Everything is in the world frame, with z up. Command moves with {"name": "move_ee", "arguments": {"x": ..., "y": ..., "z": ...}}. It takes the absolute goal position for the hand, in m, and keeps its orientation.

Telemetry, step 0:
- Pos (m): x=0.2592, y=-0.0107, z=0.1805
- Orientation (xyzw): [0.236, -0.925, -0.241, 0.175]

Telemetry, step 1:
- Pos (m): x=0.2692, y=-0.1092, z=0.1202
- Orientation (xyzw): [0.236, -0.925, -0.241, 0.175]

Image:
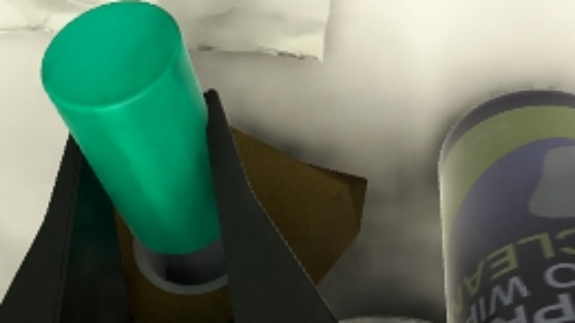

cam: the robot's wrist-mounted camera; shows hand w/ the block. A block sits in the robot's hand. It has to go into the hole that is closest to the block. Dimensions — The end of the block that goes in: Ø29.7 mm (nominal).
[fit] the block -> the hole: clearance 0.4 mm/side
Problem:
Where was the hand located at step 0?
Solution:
x=0.2592, y=-0.0107, z=0.1805
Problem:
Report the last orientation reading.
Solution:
[0.236, -0.925, -0.241, 0.175]
